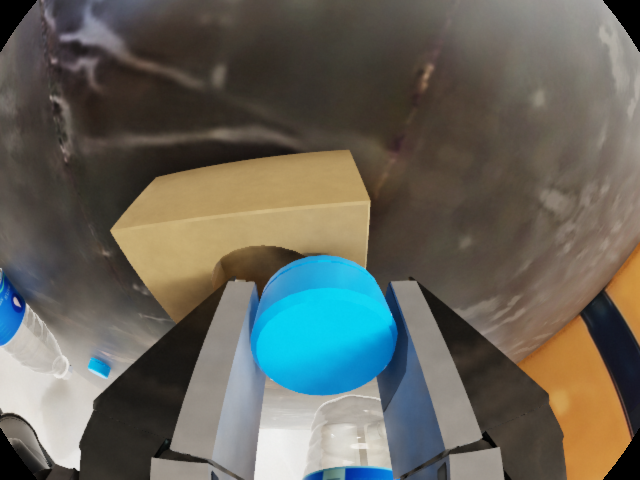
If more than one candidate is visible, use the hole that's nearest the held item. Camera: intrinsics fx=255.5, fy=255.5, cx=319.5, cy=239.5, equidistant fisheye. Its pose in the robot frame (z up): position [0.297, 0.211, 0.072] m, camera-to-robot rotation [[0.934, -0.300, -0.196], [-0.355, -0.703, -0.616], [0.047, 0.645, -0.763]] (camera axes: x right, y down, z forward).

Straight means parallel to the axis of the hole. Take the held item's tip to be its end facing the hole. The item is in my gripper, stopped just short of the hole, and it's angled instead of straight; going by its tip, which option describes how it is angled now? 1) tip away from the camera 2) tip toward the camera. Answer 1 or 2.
1
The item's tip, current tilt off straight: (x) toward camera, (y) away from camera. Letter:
y
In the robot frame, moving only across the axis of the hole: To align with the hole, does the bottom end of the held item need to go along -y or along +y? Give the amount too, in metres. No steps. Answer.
+y, 0.0044 m
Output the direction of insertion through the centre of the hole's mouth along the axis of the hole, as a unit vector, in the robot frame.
[0.00, 0.00, -1.00]
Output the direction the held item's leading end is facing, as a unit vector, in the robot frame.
[-0.12, -0.33, -0.94]
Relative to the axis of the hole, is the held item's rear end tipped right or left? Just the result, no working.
left
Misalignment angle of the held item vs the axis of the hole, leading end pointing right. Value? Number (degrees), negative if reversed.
2
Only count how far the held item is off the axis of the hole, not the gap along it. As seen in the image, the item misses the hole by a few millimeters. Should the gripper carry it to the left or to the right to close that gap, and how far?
To the left, 13.3 mm
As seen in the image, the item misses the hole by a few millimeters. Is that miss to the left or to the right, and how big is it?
To the right, 13.3 mm
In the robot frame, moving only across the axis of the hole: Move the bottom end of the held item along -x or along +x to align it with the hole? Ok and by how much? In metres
-x, 0.0127 m
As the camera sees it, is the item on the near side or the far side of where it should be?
the near side
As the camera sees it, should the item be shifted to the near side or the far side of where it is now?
the far side
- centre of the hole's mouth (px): (269, 290)
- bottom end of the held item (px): (321, 311)
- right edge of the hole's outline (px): (329, 291)
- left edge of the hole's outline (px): (212, 286)
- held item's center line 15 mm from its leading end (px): (325, 354)
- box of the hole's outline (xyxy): [211, 245, 328, 321]
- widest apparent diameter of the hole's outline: 118 px
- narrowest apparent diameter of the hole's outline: 74 px
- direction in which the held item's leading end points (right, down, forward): [-0.04, -0.33, 0.94]
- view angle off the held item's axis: 35°
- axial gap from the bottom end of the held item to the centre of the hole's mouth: 0.0072 m
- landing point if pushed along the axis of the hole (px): (320, 288)
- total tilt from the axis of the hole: 21°
